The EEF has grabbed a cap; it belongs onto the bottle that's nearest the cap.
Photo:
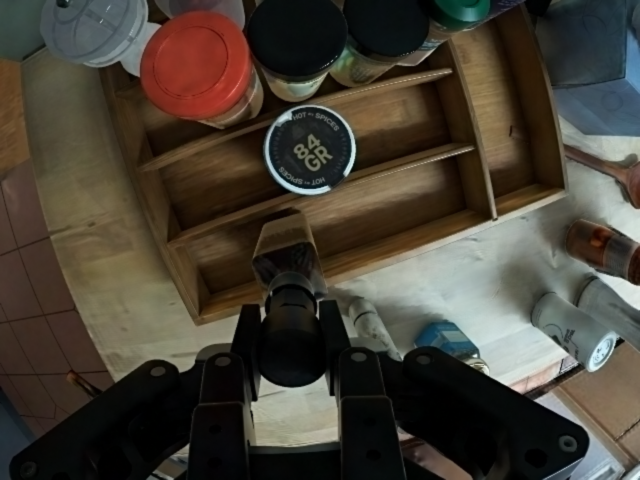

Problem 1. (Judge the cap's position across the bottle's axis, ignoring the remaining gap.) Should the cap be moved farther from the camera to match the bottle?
Yes
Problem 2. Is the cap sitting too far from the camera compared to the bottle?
No
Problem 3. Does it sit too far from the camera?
No.
